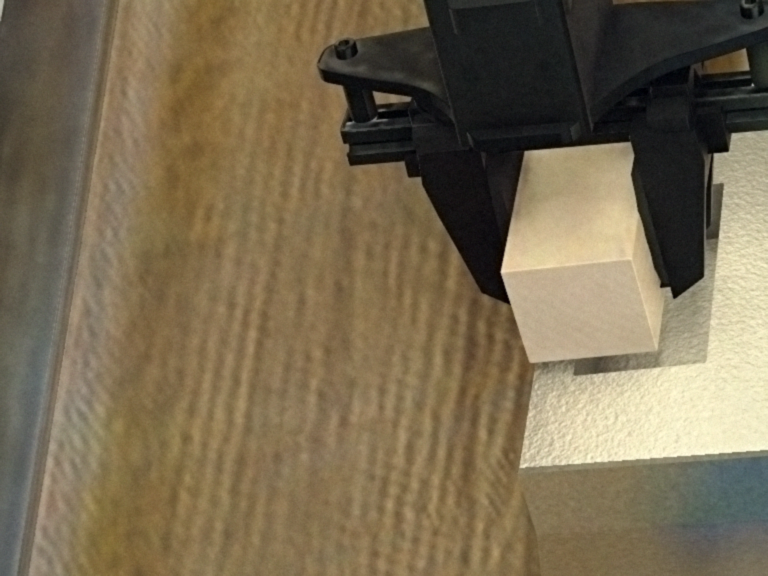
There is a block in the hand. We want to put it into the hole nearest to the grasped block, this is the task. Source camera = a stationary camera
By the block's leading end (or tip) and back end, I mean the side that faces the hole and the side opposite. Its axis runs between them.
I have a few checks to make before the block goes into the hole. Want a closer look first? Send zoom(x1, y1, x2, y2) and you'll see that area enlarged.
zoom(348, 50, 768, 470)
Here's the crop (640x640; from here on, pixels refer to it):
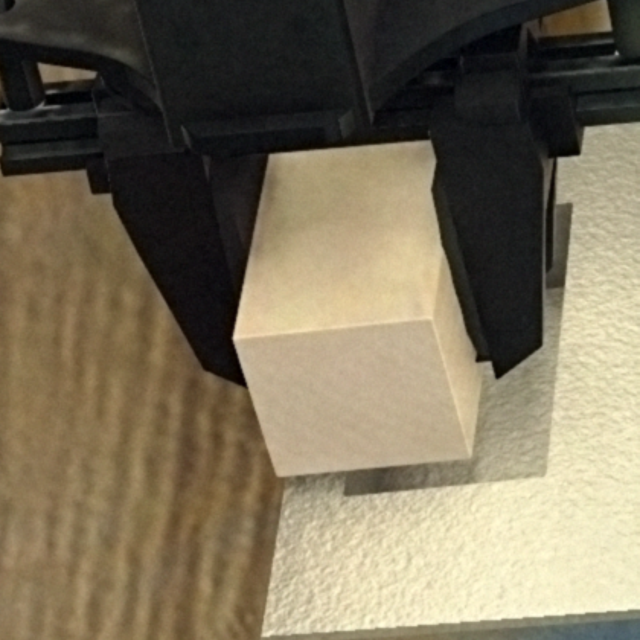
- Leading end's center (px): [395, 332]
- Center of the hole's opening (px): [461, 345]
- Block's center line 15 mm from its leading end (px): [375, 259]
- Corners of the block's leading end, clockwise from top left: [324, 211], [508, 194], [471, 463], [276, 478]
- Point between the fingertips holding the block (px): [388, 329]
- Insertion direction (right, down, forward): [0.25, 0.73, 0.63]
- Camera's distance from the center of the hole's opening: 69.5 cm
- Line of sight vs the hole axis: 49°
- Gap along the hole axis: 6 mm
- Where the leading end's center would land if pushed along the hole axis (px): [402, 360]

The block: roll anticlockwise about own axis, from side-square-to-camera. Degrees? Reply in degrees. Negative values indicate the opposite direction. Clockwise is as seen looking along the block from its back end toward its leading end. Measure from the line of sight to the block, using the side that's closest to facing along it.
-16

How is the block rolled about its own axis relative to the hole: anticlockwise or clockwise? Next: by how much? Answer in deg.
1° clockwise
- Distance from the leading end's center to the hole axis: 9 mm
